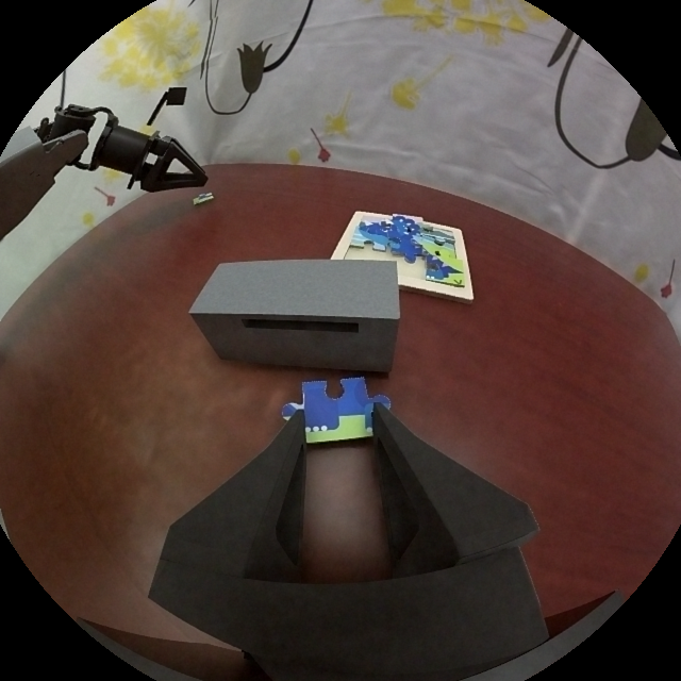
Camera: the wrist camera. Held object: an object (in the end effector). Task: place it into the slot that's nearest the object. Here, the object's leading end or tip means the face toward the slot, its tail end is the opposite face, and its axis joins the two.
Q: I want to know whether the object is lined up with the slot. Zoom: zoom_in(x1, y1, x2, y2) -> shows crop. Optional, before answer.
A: zoom_in(150, 210, 450, 510)
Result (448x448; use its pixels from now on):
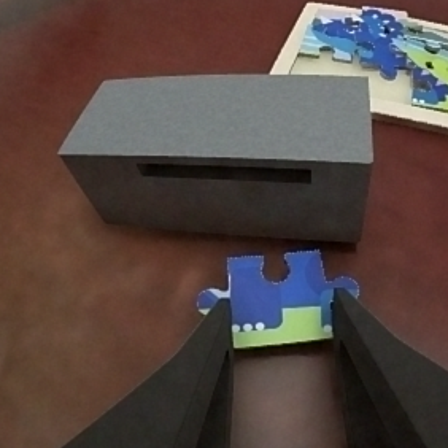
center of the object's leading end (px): [273, 256]
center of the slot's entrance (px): [219, 172]
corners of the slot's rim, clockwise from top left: [135, 163], [311, 169], [311, 183], [142, 176]
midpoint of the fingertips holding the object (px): [281, 309]
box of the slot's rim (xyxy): [135, 163, 311, 183]
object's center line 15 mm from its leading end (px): [279, 299]
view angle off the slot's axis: 51 deg
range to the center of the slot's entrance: 11.6 cm
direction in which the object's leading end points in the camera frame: [-0.13, -0.79, 0.60]
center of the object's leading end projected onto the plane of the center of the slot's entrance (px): [278, 226]
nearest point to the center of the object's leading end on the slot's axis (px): [210, 204]
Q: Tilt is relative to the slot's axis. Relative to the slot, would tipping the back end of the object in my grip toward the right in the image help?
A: No
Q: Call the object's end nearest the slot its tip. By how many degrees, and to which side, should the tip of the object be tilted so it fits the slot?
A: 14° to the right
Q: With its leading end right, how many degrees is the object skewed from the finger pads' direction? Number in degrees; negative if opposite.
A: -5
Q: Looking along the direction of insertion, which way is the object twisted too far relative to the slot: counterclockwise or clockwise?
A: clockwise
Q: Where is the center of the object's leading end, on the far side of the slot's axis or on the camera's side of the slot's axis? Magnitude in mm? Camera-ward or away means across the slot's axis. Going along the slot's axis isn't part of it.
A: 22 mm to the far side
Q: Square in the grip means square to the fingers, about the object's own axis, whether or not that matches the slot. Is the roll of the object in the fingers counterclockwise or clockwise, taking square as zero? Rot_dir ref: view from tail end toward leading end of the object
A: clockwise
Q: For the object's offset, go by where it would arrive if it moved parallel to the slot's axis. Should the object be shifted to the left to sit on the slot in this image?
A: Yes
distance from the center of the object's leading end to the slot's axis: 30 mm
